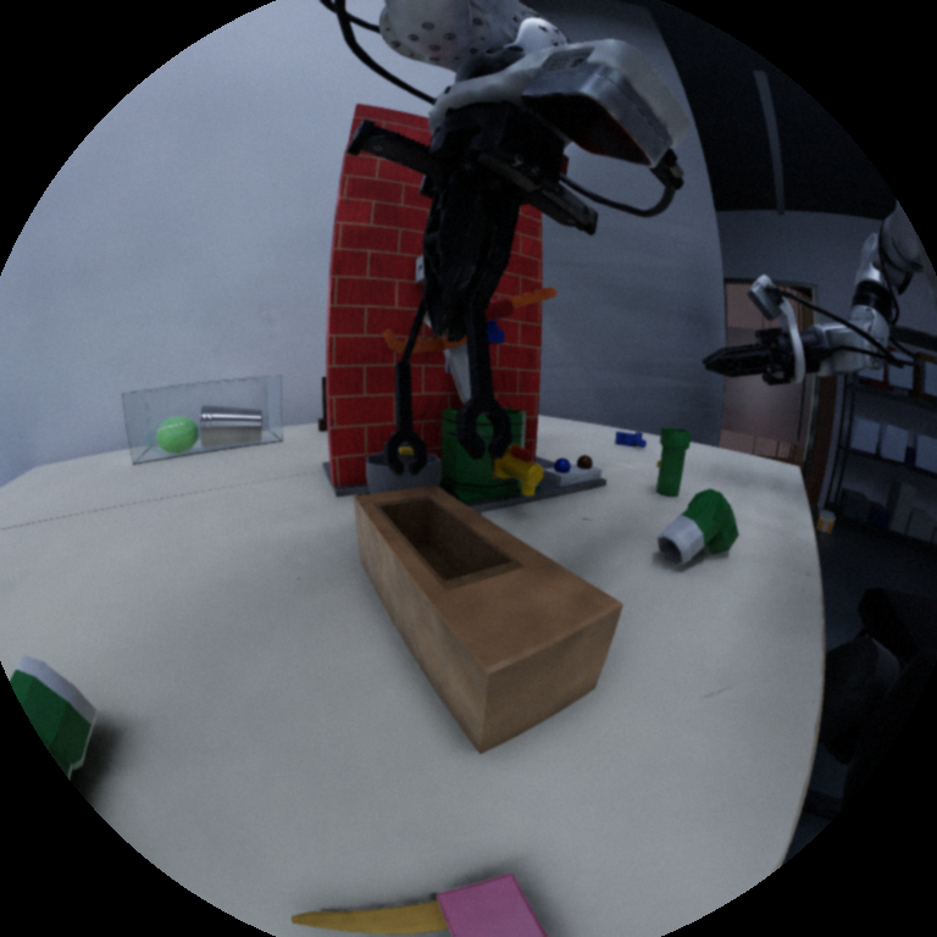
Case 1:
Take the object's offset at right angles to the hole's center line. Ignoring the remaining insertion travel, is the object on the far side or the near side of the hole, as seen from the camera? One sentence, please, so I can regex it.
It is on the far side.
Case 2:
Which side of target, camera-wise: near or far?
Far.
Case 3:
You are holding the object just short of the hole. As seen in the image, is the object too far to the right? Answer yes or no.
Yes
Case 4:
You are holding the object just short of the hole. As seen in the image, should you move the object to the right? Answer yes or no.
No
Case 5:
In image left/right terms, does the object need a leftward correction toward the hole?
Yes
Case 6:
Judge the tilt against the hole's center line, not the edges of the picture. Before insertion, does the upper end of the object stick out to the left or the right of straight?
left
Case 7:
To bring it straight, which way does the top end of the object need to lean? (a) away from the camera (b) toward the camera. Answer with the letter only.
b
